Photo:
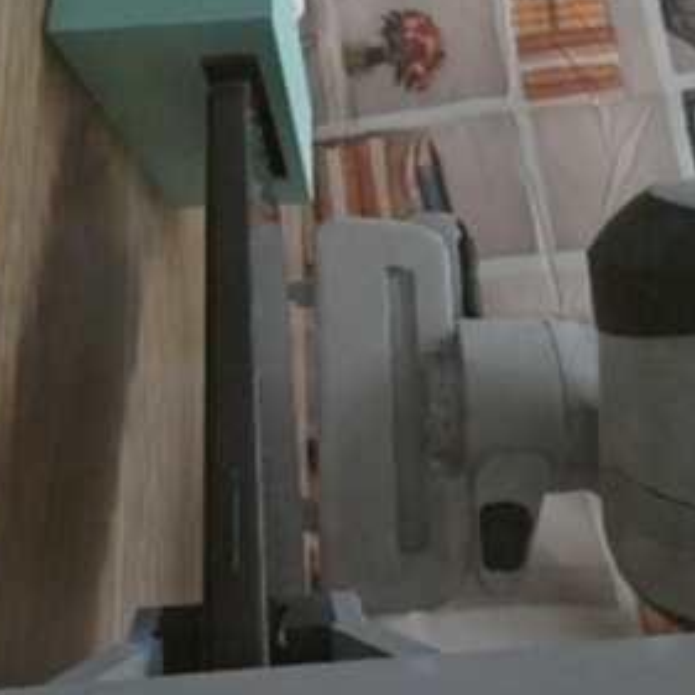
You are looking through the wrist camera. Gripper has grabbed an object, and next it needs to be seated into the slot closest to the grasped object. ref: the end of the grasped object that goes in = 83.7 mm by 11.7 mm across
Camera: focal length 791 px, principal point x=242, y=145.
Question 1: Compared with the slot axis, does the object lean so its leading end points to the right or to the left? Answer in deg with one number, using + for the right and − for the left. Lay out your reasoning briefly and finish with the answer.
Leading end at x=249, y=156
50 mm back along its center line: x=254, y=302
If it were straight, that would be at x=246, y=317
The difference has a component of 7.9 px to the right
At about 3.58 px/mm, that's 7.9 / 3.58 = 2.2 mm
Its rear end leans asin(2.2 / 50) = 3° that way, so its leading end points to the left
So: -3

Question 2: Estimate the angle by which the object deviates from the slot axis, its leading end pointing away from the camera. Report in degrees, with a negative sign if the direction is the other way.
15

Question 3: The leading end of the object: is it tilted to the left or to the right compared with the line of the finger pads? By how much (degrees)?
2° right

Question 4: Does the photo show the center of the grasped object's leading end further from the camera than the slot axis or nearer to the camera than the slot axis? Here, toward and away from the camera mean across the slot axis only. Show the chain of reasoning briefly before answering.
Leading end at x=249, y=156, slot at x=251, y=128
Gap along the axis ≈ 10.8 mm
Pushed straight in, it lands at x=250, y=124
Its miss has a component of 3.9 px nearer to the camera
Scale that way ≈ 1.31 px/mm
Offset = 3.9 / 1.31 = 3.0 mm
So: nearer
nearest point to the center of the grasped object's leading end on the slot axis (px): x=250, y=159
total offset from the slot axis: 3.0 mm
